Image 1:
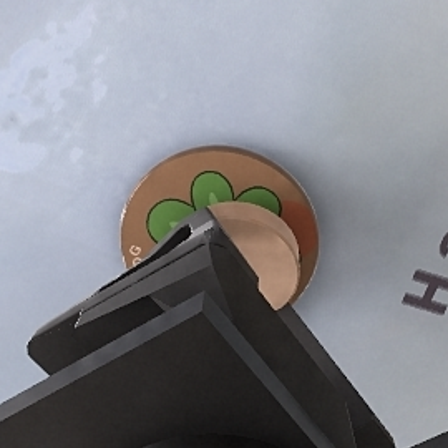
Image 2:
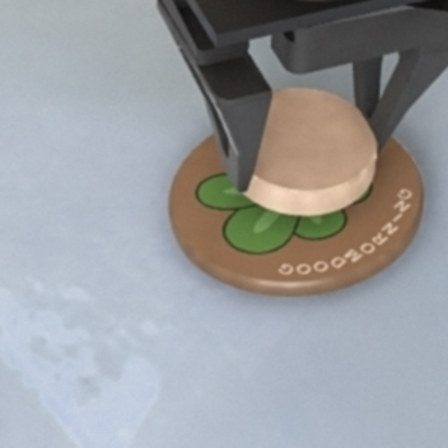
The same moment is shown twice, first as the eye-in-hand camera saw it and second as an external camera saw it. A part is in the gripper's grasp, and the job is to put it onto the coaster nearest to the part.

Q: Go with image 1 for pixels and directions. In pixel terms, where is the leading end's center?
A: (237, 253)
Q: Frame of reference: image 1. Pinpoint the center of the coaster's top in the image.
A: (218, 245)
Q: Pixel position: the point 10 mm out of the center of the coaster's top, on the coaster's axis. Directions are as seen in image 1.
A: (215, 257)
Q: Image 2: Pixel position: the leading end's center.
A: (300, 164)
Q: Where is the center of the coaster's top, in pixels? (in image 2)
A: (296, 192)
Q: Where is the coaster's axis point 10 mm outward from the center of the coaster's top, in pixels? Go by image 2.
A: (295, 173)
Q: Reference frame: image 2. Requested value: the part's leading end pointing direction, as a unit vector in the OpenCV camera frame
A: [-0.12, 0.73, 0.67]
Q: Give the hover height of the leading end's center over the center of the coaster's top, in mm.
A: 5.8 mm
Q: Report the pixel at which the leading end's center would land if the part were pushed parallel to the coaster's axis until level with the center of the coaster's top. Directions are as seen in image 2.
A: (301, 175)
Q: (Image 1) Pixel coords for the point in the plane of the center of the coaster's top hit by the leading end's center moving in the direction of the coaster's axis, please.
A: (238, 246)
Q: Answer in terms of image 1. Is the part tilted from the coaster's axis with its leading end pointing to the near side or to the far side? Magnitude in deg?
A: Near side, 7°
